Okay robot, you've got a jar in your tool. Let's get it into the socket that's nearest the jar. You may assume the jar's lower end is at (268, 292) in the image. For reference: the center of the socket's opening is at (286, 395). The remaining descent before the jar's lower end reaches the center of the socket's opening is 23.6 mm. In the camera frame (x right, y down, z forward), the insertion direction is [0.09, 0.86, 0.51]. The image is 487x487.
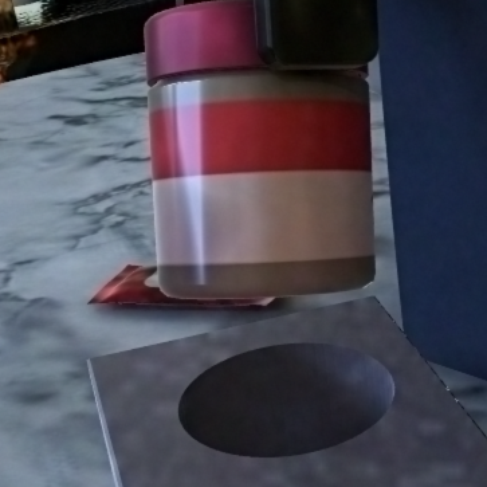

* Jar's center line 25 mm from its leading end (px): (261, 167)
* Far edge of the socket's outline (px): (279, 344)
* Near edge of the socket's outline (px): (294, 456)
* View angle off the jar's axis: 87°
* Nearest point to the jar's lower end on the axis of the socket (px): (273, 296)
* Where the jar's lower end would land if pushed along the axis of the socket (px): (281, 391)

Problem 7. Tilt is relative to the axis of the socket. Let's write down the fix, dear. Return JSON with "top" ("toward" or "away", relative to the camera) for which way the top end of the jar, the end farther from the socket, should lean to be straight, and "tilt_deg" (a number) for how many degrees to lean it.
{"top": "toward", "tilt_deg": 23}

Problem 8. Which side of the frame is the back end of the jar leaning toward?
Right

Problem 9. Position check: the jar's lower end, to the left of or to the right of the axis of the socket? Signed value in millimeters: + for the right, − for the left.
-1

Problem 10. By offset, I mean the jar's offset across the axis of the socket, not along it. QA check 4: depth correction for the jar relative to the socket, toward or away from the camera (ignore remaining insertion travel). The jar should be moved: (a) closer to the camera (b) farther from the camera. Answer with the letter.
a

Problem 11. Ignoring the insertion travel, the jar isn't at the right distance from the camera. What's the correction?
Bring it closer to the camera.
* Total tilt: 23°
